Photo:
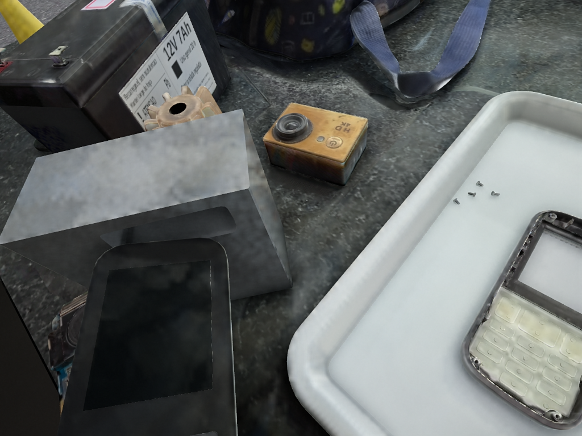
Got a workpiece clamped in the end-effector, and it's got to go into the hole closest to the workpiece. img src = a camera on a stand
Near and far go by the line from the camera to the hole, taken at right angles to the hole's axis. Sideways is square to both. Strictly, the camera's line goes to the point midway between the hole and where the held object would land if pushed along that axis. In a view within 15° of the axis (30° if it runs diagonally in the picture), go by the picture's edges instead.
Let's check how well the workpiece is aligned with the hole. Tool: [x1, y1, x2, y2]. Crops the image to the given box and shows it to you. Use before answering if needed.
[50, 126, 360, 436]
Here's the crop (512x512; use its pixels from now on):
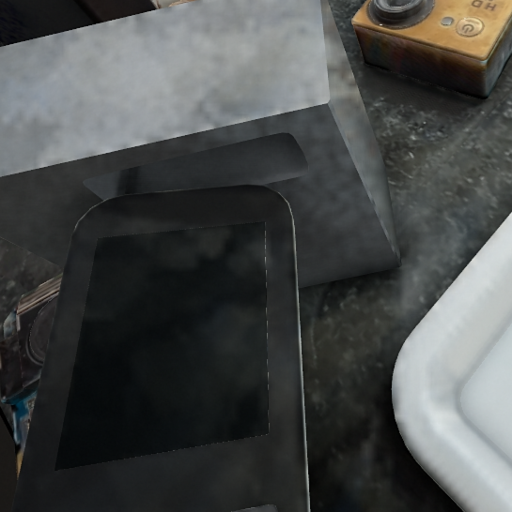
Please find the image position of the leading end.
(194, 201)
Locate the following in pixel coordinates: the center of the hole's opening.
(200, 175)
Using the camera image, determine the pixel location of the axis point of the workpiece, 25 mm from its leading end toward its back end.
(186, 309)
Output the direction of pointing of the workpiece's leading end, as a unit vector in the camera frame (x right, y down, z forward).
[-0.17, -0.81, 0.56]
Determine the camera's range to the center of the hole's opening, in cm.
11.9 cm
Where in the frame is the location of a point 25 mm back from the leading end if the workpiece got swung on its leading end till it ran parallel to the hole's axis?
(184, 310)
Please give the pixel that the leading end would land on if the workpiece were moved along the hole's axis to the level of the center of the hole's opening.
(195, 191)
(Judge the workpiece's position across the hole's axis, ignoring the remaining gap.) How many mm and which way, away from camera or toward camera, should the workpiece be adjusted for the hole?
7 mm toward the camera.
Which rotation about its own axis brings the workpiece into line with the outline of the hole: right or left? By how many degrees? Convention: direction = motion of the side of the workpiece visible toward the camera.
16° left
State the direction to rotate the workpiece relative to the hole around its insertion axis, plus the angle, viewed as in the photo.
counterclockwise, 16°
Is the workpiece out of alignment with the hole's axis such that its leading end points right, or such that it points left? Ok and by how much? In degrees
1° left
